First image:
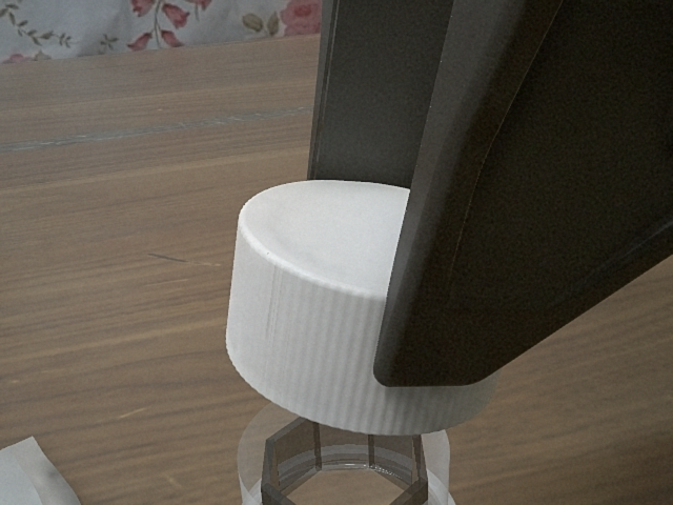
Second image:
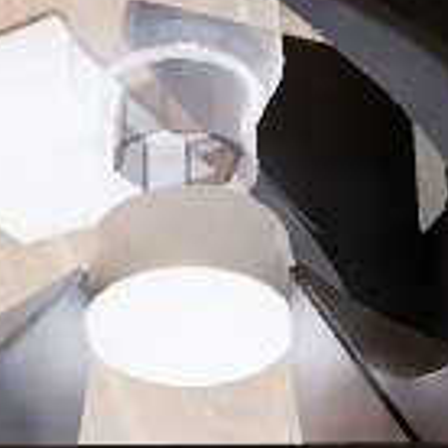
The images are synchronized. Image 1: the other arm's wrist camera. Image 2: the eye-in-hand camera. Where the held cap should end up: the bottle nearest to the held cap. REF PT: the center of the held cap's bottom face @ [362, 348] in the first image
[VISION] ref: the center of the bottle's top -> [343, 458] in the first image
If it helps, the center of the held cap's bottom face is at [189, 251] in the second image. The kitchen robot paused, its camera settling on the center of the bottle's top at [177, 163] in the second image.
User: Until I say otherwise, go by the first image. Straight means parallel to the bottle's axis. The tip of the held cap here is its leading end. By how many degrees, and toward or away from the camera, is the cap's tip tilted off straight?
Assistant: 3.4 degrees, toward the camera.
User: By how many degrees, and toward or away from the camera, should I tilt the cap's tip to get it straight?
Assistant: 3.4 degrees, away from the camera.
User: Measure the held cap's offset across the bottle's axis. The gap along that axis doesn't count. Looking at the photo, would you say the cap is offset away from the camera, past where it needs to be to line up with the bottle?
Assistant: No
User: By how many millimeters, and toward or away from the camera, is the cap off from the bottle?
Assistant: 1.6 mm toward the camera.
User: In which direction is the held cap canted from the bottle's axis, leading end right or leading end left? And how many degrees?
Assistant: 10.8° left
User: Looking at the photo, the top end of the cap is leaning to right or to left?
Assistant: right
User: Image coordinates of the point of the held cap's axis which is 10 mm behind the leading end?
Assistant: [374, 284]
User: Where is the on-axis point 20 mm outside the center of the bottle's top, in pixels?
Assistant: [338, 350]
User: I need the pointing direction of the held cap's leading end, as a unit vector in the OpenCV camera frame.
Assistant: [-0.15, 0.90, 0.41]
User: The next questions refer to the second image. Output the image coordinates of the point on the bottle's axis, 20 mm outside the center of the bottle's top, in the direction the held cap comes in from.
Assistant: [177, 252]
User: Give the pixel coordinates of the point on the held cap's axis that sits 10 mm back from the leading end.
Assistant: [189, 295]
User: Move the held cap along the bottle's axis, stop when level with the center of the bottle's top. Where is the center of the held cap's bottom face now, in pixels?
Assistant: [187, 155]
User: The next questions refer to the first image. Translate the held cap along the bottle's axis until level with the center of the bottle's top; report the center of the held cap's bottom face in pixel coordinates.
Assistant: [365, 465]
